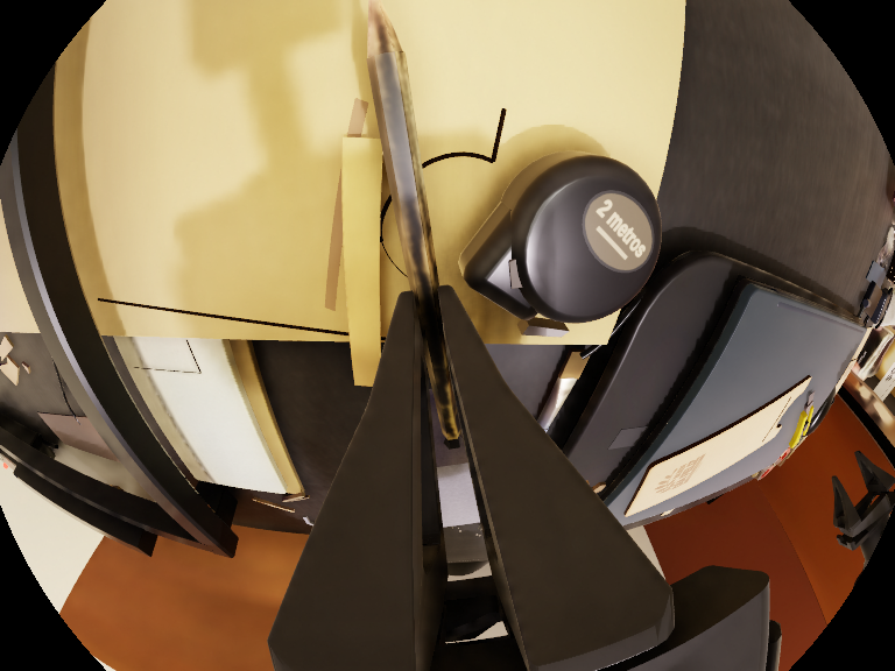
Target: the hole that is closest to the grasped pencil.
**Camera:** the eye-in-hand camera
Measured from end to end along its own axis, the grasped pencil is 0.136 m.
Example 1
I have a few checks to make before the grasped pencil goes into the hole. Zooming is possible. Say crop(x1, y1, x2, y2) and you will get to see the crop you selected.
crop(390, 340, 510, 460)
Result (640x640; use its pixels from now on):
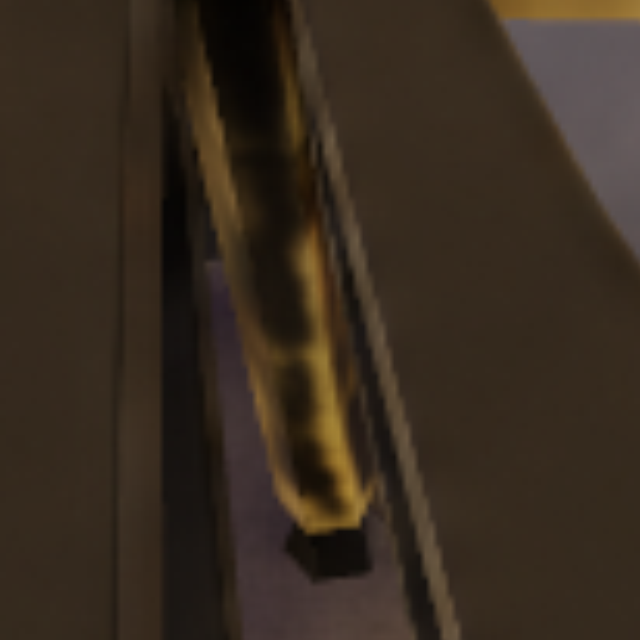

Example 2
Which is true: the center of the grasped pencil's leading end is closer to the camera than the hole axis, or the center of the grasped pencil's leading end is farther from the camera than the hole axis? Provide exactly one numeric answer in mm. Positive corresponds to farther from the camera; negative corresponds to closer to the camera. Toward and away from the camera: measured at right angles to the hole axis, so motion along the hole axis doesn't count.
2

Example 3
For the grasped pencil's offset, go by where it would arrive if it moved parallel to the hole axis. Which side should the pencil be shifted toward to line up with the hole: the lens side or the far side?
the lens side

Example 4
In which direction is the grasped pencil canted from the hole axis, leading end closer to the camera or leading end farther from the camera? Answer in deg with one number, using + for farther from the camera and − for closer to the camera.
7

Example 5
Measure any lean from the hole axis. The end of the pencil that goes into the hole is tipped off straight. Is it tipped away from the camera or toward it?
away

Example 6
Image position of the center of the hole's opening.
[336, 539]

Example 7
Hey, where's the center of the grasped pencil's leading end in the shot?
[327, 493]

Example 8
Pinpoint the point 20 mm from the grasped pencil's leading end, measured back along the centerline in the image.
[297, 335]

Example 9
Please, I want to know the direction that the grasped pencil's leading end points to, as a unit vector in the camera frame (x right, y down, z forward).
[0.11, 0.74, 0.67]

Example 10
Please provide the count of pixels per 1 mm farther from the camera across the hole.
10.7

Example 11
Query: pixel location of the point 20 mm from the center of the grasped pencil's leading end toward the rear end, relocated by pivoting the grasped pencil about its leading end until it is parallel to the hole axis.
[292, 307]

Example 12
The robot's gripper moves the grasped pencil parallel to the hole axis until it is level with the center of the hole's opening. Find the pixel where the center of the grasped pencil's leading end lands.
[333, 522]
